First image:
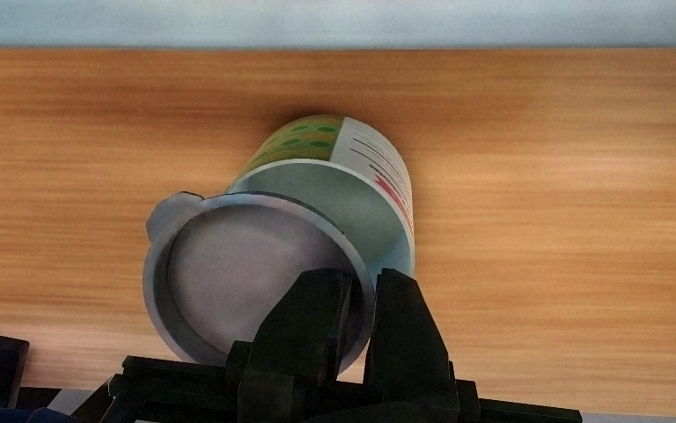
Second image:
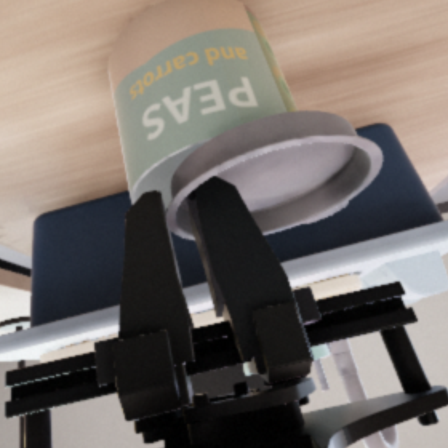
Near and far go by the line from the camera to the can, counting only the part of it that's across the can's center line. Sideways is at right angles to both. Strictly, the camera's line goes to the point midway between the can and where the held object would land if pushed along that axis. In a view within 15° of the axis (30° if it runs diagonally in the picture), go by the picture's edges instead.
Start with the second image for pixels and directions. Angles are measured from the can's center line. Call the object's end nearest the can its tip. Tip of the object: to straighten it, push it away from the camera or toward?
Toward
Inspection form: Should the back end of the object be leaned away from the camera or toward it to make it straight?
The back end should be leaned 2.4° away from the camera.
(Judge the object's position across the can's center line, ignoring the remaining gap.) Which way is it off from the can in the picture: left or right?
Right
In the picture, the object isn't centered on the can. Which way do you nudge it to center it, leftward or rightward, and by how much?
Leftward, 13 mm
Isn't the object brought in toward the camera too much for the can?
Yes
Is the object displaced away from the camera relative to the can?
No
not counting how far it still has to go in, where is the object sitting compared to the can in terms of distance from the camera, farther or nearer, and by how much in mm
nearer, 5 mm
